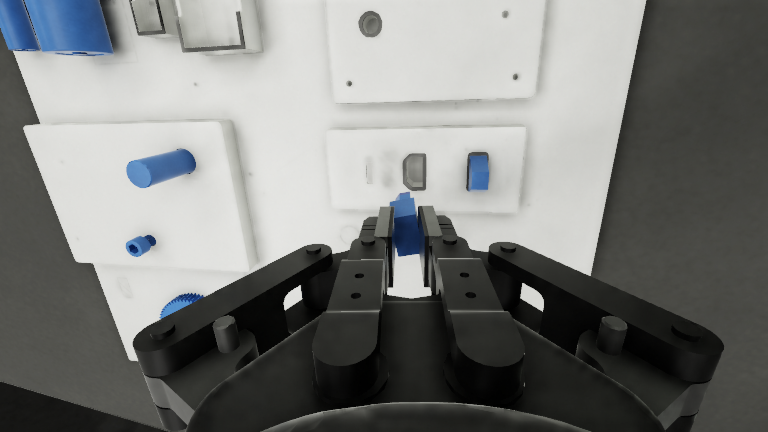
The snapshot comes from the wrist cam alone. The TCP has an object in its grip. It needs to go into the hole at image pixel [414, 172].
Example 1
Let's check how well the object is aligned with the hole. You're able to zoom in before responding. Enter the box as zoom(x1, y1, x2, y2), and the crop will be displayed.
zoom(340, 110, 470, 240)
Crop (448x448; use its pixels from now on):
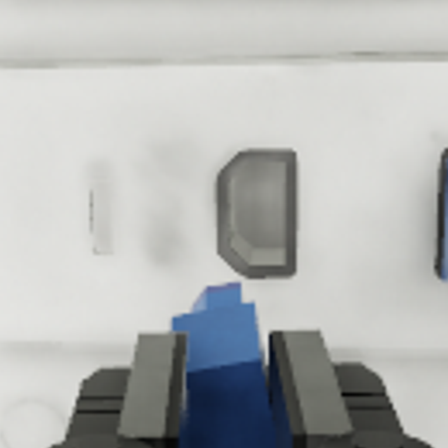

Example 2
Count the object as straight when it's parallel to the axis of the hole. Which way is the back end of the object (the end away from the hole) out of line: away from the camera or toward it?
Away from the camera

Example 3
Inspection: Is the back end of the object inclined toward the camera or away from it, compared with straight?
The back end is inclined 6° away from the camera.

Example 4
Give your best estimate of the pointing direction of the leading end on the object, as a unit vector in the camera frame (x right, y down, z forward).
[0.03, -0.49, 0.87]

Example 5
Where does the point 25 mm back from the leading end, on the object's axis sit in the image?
(229, 425)

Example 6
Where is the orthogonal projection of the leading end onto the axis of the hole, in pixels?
(237, 270)

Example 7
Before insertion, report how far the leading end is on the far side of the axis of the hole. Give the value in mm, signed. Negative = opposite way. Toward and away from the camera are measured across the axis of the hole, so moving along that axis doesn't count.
10.6

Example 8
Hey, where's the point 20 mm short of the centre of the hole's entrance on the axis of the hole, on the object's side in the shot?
(246, 244)

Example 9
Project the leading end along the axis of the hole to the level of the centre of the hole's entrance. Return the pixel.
(246, 272)

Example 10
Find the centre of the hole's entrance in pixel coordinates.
(256, 215)

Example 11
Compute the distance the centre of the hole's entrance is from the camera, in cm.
20.9 cm

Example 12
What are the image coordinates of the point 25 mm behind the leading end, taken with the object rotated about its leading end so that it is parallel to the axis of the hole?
(204, 400)

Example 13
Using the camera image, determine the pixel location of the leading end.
(225, 337)

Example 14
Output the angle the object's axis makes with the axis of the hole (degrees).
11°

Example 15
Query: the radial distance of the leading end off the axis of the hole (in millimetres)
10.7 mm
